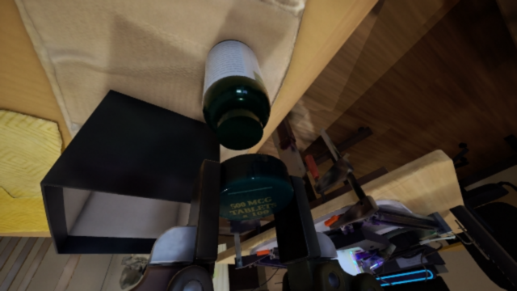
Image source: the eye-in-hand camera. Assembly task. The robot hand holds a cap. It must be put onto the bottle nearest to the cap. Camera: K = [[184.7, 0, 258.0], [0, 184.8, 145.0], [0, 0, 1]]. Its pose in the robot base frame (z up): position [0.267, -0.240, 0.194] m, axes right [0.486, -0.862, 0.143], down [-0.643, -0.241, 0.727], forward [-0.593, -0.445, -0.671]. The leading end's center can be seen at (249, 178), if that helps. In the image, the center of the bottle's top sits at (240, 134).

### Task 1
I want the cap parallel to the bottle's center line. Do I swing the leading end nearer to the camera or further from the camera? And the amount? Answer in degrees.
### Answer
nearer, 1°
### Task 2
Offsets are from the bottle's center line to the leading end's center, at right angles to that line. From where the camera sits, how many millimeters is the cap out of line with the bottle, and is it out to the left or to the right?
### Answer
2.2 mm, to the right
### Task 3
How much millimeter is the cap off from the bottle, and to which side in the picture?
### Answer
2.2 mm to the right
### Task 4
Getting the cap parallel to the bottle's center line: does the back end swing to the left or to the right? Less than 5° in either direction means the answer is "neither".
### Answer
neither
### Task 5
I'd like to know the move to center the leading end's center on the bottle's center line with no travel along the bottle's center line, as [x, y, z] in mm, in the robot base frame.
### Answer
[-2.9, 0.9, 0.0]
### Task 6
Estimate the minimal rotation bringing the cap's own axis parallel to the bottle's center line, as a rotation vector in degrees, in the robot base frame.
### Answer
[0, -1, 0]
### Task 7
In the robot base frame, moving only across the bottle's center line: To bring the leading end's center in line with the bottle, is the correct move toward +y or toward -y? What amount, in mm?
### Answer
+y, 0.9 mm
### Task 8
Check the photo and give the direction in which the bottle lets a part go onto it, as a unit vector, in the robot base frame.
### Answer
[0.00, 0.00, -1.00]
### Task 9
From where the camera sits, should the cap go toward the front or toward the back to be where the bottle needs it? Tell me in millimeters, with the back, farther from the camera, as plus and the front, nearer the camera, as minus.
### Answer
+2.1 mm
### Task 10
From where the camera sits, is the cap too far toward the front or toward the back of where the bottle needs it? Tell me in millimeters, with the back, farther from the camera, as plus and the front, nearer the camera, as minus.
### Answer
-2.1 mm
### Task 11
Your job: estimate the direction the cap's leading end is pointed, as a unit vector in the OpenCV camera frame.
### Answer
[-0.14, -0.72, 0.68]
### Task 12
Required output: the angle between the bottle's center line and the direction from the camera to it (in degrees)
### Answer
44°
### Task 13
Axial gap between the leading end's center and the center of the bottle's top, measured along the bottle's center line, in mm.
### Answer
35.0 mm
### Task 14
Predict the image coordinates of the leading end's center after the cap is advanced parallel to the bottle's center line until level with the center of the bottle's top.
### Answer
(243, 132)
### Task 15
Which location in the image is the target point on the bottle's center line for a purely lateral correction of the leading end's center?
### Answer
(245, 181)
